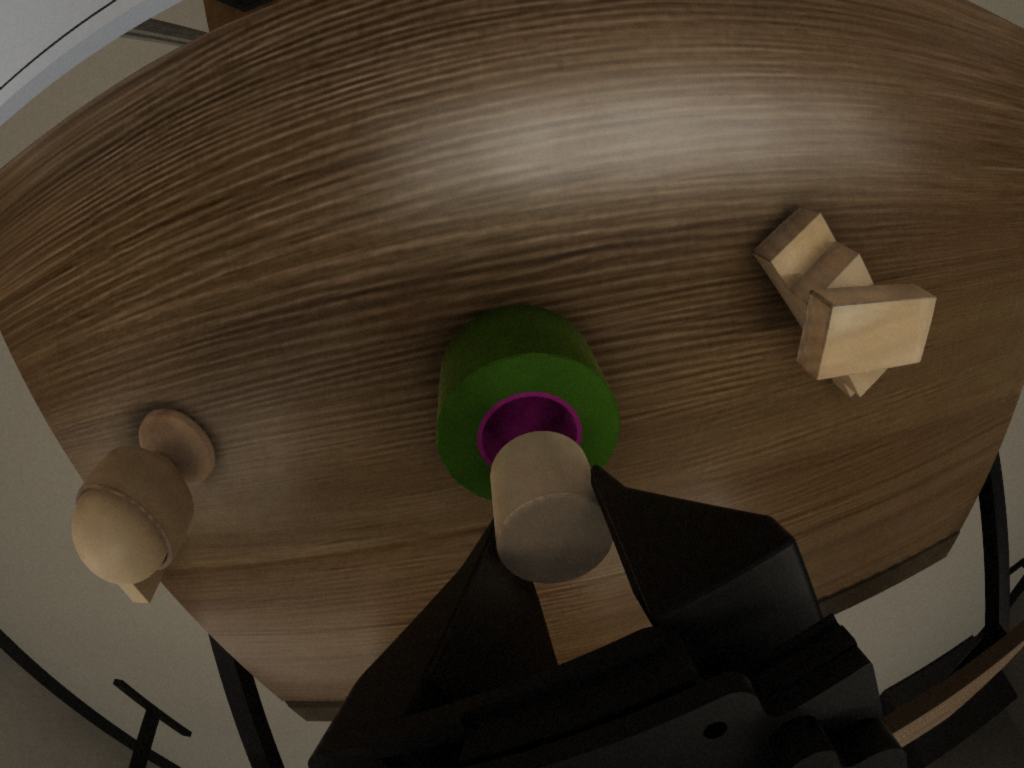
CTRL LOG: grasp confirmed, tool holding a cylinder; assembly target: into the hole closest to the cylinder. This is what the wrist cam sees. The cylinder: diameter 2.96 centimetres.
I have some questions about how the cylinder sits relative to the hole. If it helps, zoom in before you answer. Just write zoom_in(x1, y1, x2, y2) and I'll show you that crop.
zoom_in(450, 350, 710, 610)
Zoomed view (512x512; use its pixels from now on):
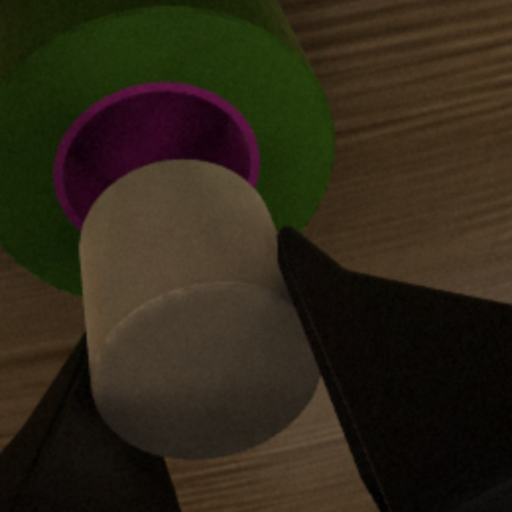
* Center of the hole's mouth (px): x=157, y=173
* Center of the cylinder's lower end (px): x=176, y=244
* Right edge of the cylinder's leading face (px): x=273, y=222
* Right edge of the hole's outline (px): x=252, y=153
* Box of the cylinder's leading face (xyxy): [79, 158, 272, 321]
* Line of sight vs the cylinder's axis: 35°
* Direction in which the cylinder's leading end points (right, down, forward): [-0.08, -0.40, 0.91]
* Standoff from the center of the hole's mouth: 17.4 mm
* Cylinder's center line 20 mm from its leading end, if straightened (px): x=197, y=340
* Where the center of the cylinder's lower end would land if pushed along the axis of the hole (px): x=162, y=175
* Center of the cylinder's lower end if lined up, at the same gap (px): x=171, y=242
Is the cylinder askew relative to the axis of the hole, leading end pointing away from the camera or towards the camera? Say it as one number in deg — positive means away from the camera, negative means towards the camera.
6
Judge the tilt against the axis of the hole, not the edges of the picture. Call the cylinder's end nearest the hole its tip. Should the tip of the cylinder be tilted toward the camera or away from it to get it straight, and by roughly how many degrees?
Toward the camera, 6°
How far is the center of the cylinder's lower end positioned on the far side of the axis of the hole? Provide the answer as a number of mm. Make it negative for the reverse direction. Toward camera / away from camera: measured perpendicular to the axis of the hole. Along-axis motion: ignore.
0.6
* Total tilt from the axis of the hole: 6°
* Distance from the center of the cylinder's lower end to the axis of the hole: 0.9 mm
